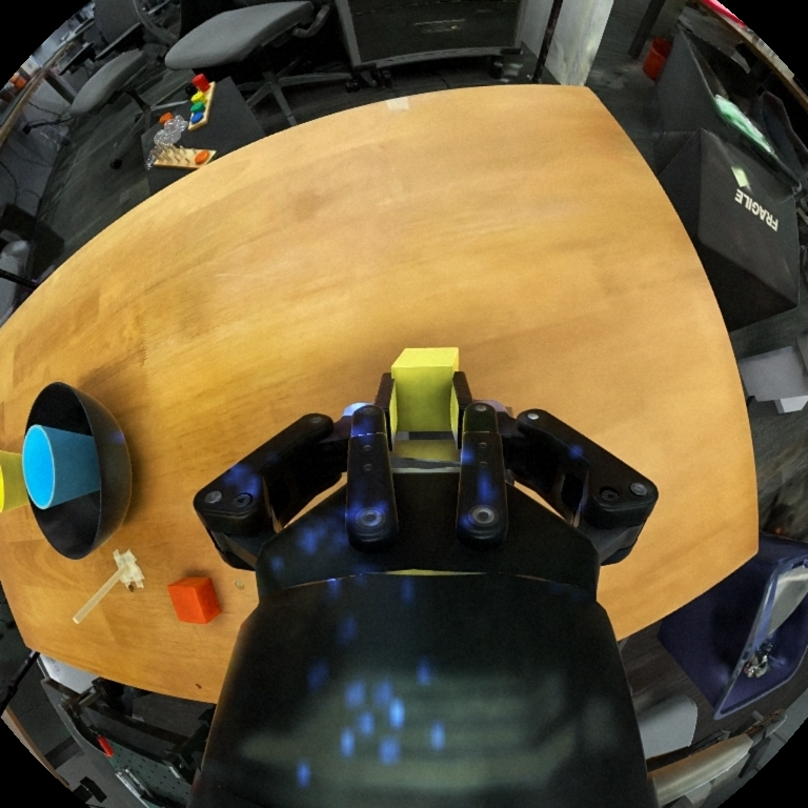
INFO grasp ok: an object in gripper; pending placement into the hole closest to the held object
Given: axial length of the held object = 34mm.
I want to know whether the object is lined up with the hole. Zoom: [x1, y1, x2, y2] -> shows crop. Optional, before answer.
[370, 350, 510, 490]
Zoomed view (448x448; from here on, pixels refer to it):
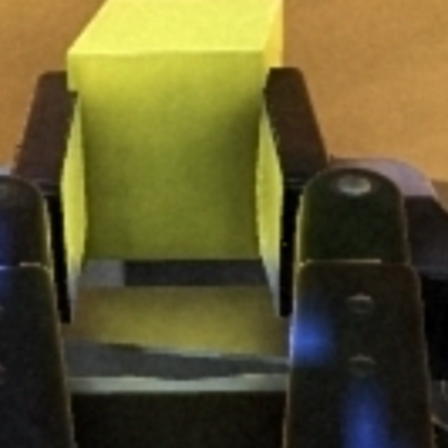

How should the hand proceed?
It's lined up and straight, so push it straight in.

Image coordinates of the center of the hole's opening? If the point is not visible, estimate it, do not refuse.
(188, 238)

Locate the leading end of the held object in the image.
(185, 217)

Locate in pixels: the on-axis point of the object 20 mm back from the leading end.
(183, 103)

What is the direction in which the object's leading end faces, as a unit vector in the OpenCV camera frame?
[0.05, 0.90, 0.44]

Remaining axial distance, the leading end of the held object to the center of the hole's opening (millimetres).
3.8 mm

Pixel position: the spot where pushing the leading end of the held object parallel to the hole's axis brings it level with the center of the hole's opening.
(186, 238)

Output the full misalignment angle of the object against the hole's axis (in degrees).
0 deg
